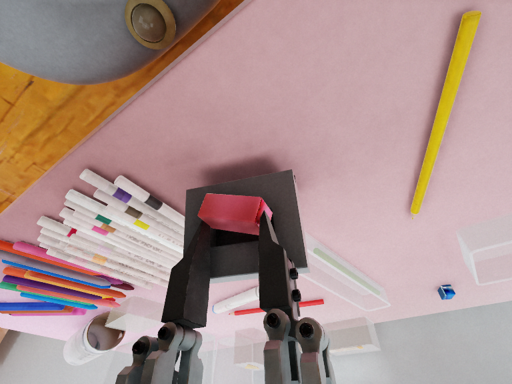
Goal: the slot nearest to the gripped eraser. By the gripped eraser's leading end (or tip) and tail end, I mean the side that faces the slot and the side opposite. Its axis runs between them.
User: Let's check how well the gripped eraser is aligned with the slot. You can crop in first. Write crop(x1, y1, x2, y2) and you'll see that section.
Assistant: crop(160, 140, 320, 300)
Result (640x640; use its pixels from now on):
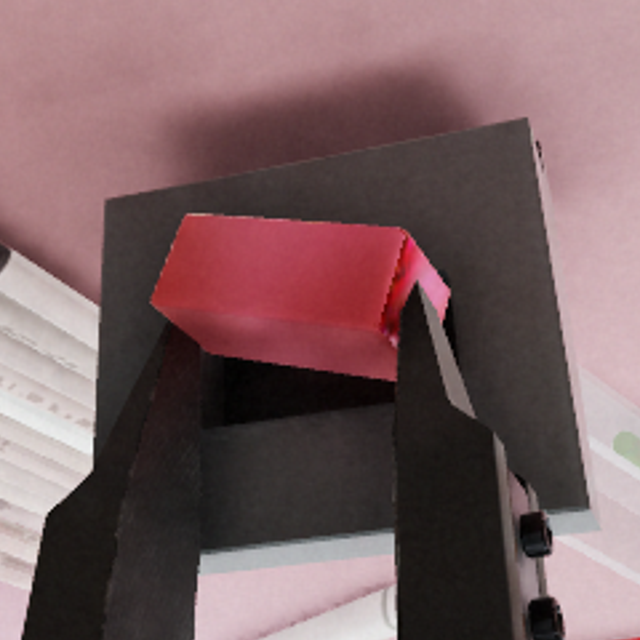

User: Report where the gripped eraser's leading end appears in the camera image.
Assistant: [326, 324]

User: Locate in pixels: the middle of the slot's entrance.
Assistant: [321, 349]

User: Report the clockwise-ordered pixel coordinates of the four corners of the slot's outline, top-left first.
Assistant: [195, 310], [448, 268], [462, 392], [195, 430]

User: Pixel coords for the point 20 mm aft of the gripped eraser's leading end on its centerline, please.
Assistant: [269, 267]

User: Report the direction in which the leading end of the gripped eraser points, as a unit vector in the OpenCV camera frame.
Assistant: [0.37, 0.50, 0.78]

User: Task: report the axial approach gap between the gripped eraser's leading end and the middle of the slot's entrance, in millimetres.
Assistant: 6.7 mm

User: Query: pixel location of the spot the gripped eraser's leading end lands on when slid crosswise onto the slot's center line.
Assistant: [308, 338]

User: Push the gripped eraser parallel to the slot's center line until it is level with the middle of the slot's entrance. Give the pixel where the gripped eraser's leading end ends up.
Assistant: [339, 336]

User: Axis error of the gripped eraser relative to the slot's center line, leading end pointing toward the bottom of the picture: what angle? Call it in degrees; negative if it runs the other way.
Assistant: +8

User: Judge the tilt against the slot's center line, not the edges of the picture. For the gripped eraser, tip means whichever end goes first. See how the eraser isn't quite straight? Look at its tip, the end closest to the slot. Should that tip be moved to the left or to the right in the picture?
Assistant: Left

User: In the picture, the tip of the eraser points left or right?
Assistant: right

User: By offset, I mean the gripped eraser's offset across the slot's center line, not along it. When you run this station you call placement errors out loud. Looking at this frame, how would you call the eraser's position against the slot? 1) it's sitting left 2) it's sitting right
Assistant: 2

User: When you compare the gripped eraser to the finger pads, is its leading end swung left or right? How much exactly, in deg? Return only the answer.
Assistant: 0°

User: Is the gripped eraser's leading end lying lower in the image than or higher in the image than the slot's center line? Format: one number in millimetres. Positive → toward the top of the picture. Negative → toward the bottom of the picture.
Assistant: +2.0

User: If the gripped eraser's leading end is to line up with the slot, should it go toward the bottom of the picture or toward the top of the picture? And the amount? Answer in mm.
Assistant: down, 2.0 mm

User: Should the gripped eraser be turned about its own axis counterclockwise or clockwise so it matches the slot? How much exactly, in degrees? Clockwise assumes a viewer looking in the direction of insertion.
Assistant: counterclockwise, 19°

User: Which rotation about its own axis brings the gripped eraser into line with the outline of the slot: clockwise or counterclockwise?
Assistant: counterclockwise

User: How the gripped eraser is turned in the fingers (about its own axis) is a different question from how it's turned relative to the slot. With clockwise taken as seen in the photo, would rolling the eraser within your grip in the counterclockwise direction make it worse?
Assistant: No

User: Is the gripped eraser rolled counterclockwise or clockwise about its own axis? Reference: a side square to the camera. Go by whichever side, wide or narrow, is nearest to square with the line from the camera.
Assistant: counterclockwise
